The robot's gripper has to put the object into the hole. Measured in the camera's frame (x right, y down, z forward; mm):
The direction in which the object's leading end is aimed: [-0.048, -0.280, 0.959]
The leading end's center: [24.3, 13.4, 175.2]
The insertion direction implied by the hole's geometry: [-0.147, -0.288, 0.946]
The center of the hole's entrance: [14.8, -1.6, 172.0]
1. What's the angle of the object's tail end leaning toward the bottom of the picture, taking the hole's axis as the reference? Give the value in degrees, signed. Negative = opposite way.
-1
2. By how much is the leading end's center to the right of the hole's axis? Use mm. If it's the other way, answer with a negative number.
+9.2
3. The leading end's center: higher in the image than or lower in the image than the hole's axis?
lower
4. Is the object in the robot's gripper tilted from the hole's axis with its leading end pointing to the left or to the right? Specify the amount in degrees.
6 deg right
